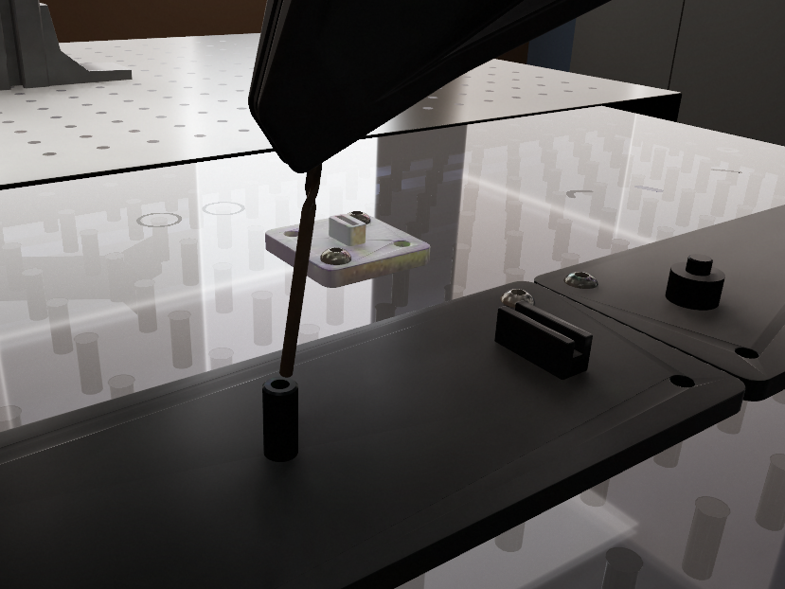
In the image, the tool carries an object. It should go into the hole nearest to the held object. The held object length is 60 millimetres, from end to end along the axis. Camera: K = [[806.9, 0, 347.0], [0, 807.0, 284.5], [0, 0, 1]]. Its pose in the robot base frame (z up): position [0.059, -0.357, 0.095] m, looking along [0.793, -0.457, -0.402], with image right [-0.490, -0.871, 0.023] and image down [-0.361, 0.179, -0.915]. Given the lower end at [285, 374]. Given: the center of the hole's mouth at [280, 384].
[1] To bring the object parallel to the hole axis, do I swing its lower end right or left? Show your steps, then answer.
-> Lower end at [285, 374]
30 mm back along its center line: [309, 210]
If it were straight, that would be at [284, 207]
The difference has a component of 24.6 px right
At about 6.39 px/mm, that's 24.6 / 6.39 = 3.8 mm
Its rear end leans asin(3.8 / 30) = 7° that way, so its lower end points left
Final answer: right

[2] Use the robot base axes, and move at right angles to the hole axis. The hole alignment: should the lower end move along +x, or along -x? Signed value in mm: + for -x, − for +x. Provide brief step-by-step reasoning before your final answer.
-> Move right ≈ -1.0 mm, along [-0.42, -0.91, 0.00]
Move to the far side ≈ 5.0 mm, along [0.91, -0.42, 0.00]
x: -1.0 × -0.42 + 5.0 × 0.91 = 5.0 mm
Final answer: -5.0

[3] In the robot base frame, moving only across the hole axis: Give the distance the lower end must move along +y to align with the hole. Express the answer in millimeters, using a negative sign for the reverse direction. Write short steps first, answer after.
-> Move right ≈ -1.0 mm, along [-0.42, -0.91, 0.00]
Move to the far side ≈ 5.0 mm, along [0.91, -0.42, 0.00]
y: -1.0 × -0.91 + 5.0 × -0.42 = -1.2 mm
Final answer: -1.2

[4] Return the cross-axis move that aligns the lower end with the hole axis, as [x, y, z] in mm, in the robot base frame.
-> [4.9, -1.2, 0.0]

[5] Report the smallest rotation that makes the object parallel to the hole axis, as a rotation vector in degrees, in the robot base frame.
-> [-6, 4, 0]

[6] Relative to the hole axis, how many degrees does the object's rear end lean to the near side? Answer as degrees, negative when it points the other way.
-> 1

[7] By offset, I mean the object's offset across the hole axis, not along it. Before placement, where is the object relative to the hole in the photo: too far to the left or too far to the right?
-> It's too far to the right.

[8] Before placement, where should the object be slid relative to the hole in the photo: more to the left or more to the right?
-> It should be slid more to the left.

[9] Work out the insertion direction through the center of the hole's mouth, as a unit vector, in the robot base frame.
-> [0.00, 0.00, -1.00]

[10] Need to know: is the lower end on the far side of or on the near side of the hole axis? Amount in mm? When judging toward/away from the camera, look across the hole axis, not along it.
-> near side, 5.0 mm

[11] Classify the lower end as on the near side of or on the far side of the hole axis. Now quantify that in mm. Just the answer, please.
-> near side, 5.0 mm

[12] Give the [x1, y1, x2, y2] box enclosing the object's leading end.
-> [279, 371, 292, 378]

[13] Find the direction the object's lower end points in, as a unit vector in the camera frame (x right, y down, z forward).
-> [-0.15, 0.90, 0.40]

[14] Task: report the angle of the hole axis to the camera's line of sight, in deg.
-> 59°

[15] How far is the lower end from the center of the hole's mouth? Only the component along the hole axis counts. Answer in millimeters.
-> 4.9 mm

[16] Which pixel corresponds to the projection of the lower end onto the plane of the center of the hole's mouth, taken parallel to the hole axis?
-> [286, 398]
